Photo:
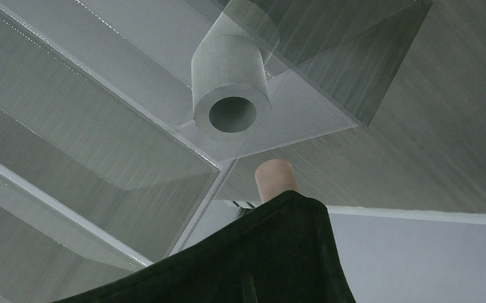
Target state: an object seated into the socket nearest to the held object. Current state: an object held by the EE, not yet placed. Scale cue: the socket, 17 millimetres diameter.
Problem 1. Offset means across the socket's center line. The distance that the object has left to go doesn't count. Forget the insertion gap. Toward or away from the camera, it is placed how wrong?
Too far away from the camera
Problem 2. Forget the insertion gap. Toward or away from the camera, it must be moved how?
Toward the camera
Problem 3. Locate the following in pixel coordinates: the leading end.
(273, 171)
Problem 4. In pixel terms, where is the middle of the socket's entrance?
(232, 115)
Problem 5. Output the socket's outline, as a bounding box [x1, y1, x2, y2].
[209, 96, 256, 132]
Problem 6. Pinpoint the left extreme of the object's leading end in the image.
(254, 176)
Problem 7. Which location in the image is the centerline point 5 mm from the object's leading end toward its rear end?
(277, 183)
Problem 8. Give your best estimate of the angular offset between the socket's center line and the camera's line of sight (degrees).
41
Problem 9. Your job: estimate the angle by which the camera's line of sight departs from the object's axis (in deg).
51
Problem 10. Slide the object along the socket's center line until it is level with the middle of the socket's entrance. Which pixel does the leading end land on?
(263, 113)
